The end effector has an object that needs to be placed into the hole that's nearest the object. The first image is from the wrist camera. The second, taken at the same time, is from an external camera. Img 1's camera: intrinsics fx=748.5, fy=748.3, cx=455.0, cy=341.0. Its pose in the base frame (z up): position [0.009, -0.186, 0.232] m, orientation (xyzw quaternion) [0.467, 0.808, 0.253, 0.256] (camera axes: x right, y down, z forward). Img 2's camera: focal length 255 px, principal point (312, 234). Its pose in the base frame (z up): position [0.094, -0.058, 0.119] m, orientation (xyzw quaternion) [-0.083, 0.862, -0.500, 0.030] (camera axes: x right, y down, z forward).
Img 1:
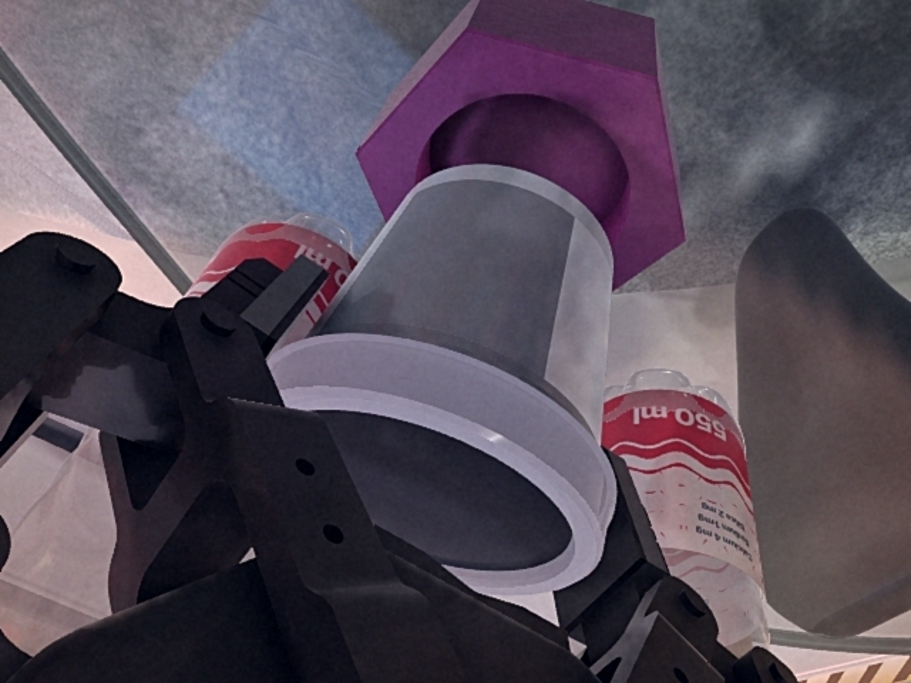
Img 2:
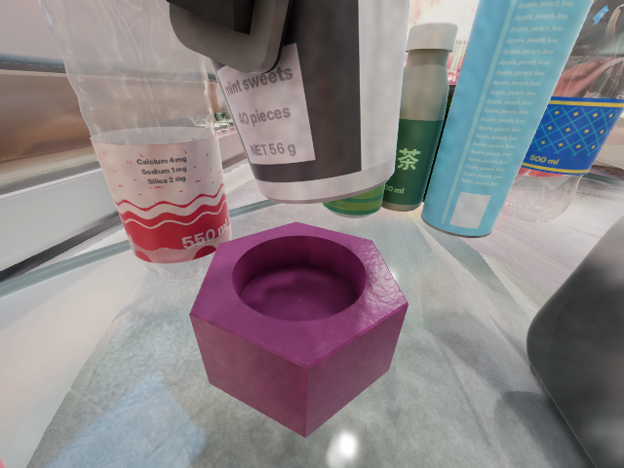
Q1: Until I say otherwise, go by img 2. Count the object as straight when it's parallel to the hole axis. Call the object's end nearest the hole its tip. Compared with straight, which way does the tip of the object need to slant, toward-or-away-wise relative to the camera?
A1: Away from the camera

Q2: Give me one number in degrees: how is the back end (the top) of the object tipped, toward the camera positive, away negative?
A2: -3°

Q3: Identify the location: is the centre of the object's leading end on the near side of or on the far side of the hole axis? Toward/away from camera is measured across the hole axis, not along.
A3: far side

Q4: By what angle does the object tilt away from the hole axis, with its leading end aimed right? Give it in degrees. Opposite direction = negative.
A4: +11

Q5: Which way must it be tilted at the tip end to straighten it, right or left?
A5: left

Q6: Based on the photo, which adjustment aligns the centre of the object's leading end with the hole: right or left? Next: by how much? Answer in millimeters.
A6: left, 9.5 mm
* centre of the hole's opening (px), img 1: (520, 198)
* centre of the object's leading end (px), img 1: (503, 251)
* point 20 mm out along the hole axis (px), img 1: (511, 236)
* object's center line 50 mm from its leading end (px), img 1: (440, 424)
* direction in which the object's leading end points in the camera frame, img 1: [0.28, -0.75, 0.60]
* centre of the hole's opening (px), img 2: (300, 268)
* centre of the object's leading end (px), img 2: (325, 180)
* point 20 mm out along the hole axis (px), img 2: (300, 231)
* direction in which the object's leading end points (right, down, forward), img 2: [0.16, 0.88, 0.44]
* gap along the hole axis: 41.7 mm
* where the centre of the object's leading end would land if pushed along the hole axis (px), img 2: (320, 265)
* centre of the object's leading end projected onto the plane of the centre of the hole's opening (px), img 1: (522, 166)
